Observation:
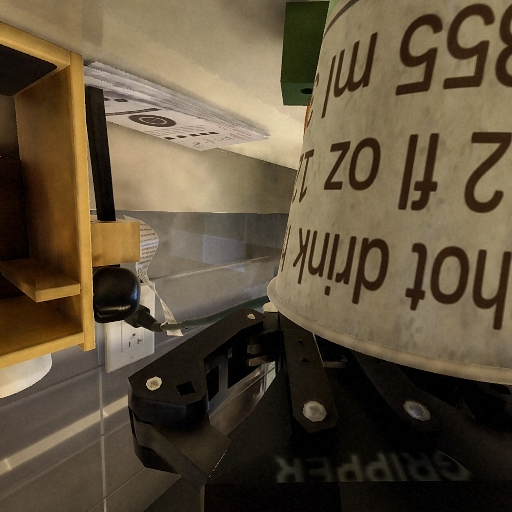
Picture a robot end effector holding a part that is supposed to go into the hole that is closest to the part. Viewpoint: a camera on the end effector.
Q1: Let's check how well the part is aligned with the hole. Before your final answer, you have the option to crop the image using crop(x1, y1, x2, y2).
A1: crop(260, 50, 360, 150)
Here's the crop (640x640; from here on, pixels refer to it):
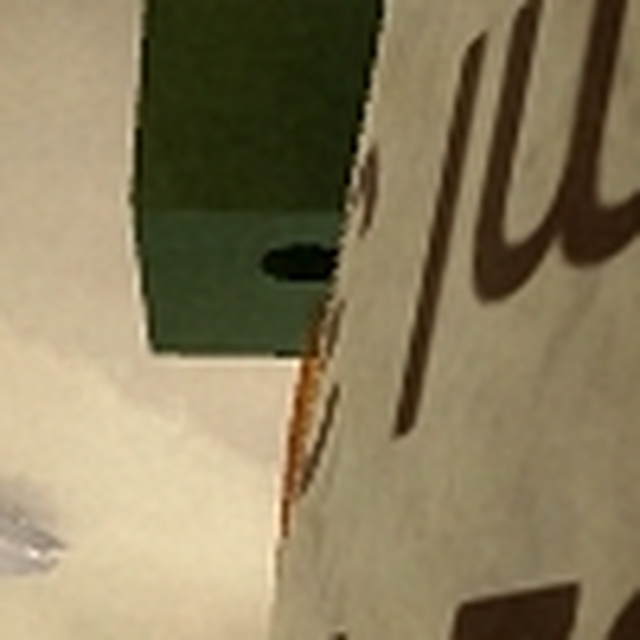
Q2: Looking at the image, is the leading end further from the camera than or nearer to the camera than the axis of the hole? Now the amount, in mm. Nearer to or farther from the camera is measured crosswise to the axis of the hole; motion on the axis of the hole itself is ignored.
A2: 1.8 mm further
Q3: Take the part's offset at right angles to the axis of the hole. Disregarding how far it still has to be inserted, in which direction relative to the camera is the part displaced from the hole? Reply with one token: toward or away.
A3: away
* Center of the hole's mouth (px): (304, 264)
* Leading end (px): (337, 297)
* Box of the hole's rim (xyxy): [258, 245, 351, 282]
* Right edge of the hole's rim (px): (351, 264)
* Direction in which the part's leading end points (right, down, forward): [0.04, -0.96, -0.29]
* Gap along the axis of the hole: 1.6 mm
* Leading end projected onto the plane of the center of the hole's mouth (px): (339, 274)
